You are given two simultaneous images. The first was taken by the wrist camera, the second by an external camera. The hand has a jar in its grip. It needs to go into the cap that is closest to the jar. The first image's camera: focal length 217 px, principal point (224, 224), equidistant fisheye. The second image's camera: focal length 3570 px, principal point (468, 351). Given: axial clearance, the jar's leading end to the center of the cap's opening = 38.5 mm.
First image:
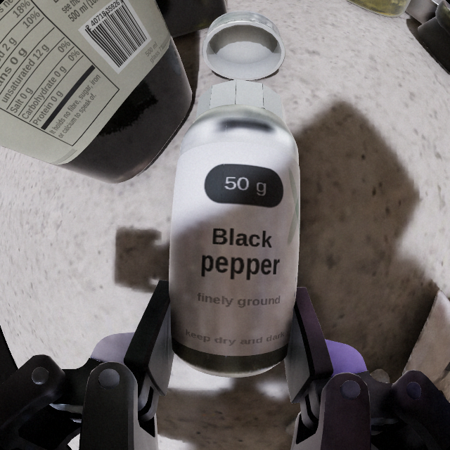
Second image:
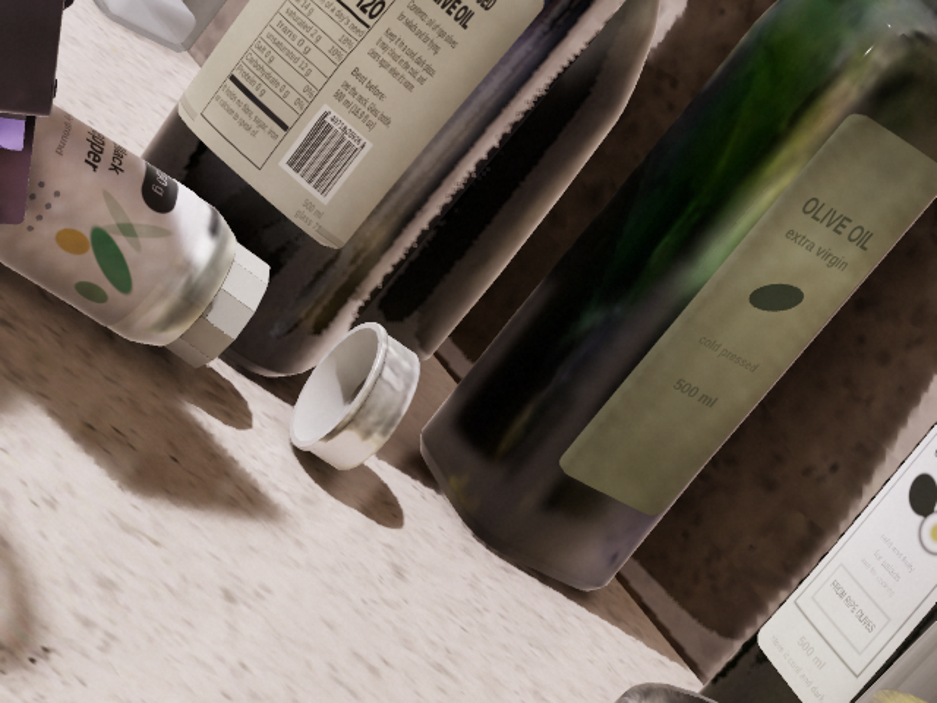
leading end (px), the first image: (240, 109)
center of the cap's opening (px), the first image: (243, 53)
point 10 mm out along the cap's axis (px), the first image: (244, 64)
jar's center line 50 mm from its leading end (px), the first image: (236, 226)
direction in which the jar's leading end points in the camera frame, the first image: [0.06, -0.99, 0.14]
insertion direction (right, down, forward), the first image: [0.03, -0.99, 0.14]
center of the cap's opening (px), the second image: (336, 384)
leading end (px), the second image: (228, 314)
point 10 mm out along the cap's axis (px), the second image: (310, 365)
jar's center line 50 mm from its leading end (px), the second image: (90, 214)
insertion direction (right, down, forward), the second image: [0.74, 0.54, 0.40]
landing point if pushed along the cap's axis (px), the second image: (331, 386)
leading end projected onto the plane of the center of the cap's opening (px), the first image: (240, 56)
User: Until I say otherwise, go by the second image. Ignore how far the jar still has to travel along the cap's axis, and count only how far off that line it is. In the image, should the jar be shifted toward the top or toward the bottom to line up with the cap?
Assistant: Toward the top
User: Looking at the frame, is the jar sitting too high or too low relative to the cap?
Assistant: Too low
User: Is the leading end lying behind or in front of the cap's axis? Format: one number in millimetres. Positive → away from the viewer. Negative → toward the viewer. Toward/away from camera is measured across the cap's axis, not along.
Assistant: +2.4
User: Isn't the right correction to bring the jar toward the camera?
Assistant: Yes
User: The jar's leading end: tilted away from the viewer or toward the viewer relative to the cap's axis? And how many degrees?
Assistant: toward, 1°
